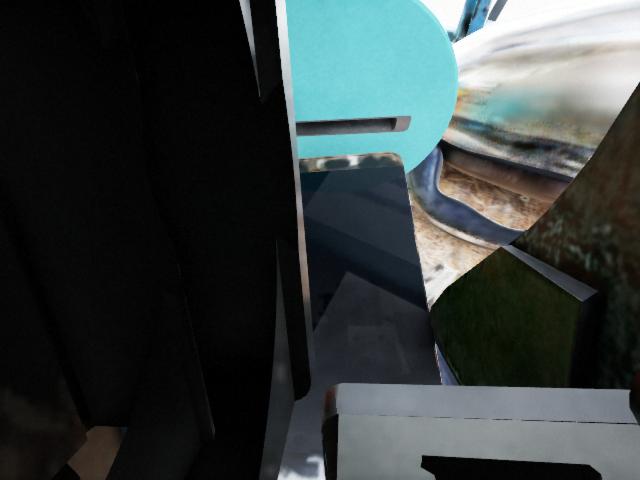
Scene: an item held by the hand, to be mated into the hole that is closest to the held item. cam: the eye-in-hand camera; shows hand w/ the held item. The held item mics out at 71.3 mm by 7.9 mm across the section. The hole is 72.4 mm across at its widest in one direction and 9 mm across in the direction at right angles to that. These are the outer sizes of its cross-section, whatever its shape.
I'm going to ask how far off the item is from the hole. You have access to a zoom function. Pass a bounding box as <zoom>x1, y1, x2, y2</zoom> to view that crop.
<zoom>190, 20, 580, 410</zoom>
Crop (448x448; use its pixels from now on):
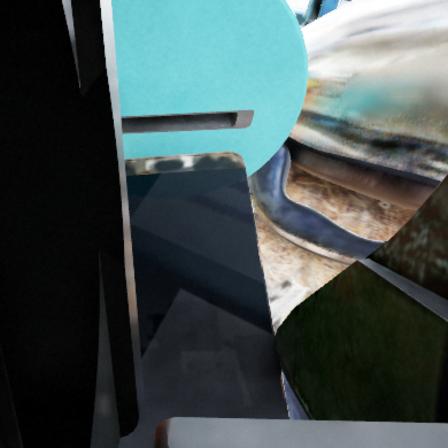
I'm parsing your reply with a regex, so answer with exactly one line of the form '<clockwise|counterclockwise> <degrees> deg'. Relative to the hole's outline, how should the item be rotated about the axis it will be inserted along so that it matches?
clockwise 2.0 deg
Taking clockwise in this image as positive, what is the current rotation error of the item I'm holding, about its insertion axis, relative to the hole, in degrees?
-2.0°
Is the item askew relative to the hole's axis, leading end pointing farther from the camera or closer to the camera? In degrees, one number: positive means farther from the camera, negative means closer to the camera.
-1.5
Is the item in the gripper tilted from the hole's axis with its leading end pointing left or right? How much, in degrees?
0.6 degrees left
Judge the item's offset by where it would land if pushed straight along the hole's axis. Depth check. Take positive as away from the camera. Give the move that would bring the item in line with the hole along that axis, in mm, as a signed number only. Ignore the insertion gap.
-5.1
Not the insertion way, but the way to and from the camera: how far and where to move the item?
5.1 mm closer to the camera
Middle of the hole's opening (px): (167, 123)
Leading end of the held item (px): (170, 159)
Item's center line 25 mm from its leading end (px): (171, 199)
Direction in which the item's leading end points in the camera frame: [0.01, -0.89, 0.45]
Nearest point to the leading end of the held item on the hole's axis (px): (167, 152)
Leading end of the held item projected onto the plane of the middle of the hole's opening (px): (170, 131)
